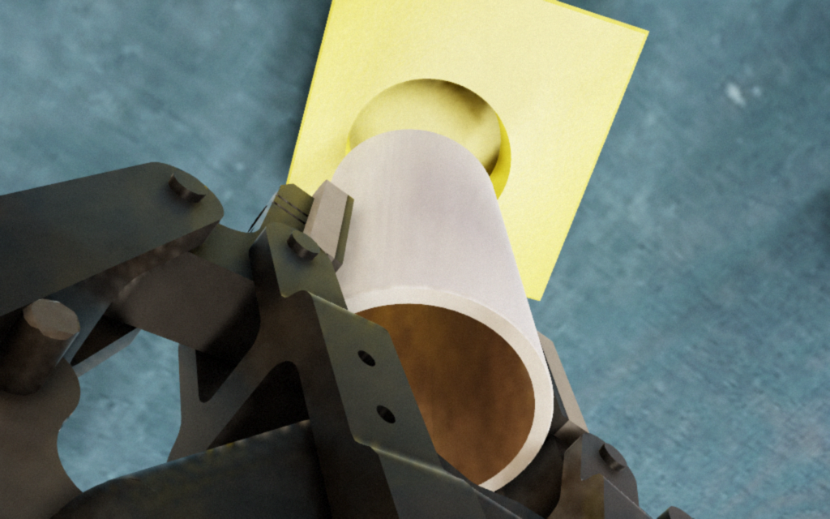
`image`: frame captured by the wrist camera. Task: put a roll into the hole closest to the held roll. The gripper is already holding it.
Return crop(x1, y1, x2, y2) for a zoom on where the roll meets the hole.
crop(170, 0, 590, 420)
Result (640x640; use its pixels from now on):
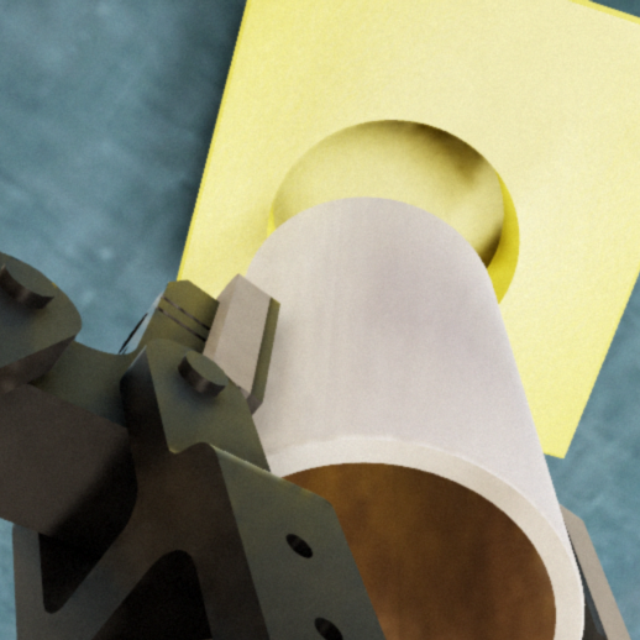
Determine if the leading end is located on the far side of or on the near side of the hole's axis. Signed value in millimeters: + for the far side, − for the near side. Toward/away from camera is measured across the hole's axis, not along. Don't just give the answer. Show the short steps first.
Leading end at (368, 317), hole at (394, 242)
Gap along the axis ≈ 29.9 mm
Pushed straight in, it lands at (364, 271)
Its miss has a component of 24.8 px to the far side
Scale that way ≈ 4.67 px/mm
Offset = 24.8 / 4.67 = 5.3 mm
Answer: 5.3
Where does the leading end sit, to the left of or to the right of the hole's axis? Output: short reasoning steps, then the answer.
Leading end at (368, 317), hole at (394, 242)
Gap along the axis ≈ 29.9 mm
Pushed straight in, it lands at (364, 271)
Its miss has a component of 32.7 px left
Scale that way ≈ 4.82 px/mm
Offset = 32.7 / 4.82 = 6.8 mm
Answer: Left
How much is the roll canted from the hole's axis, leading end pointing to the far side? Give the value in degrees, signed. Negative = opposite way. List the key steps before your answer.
If it were straight, the roll would be seen about 19° from end-on
It's seen about 20° from end-on
Its tail end leans 20 - 19 = 1° to the far side, so its leading end points to the near side
Answer: -1
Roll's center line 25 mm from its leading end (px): (368, 370)
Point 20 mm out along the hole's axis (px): (399, 269)
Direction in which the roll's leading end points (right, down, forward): [0.00, -0.41, 0.91]
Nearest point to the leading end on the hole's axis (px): (401, 285)
